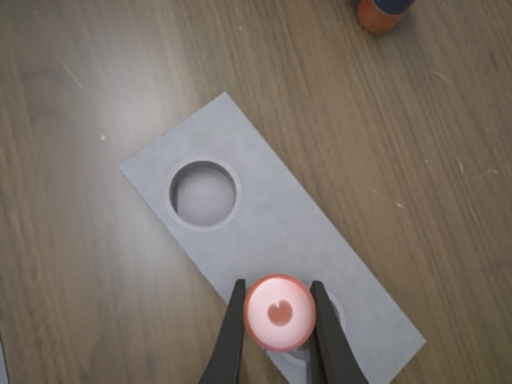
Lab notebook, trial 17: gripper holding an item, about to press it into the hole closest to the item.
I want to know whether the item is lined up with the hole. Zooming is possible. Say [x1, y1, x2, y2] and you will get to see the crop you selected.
[160, 164, 380, 384]
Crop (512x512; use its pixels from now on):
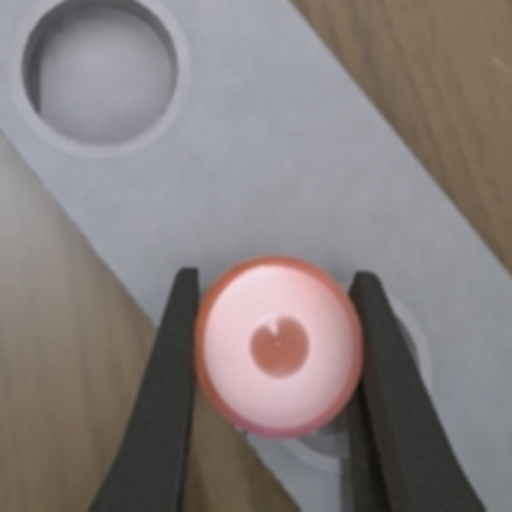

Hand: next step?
Swing the item's rear end 10 degrees right and 7 degrees down in the image, pivoting on its leading end. Shift the item 0.0170 m right and 0.0097 m down in the image. Then guide it straight in.
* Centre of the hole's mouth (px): (347, 375)
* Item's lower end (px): (268, 332)
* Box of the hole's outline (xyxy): [271, 294, 420, 458]
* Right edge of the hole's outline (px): (420, 371)
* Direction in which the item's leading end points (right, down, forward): [0.00, 0.27, 0.96]
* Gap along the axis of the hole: 0.0054 m
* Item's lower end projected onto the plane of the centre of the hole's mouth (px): (262, 326)
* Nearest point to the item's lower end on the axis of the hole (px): (357, 382)
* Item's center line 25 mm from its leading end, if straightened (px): (306, 365)
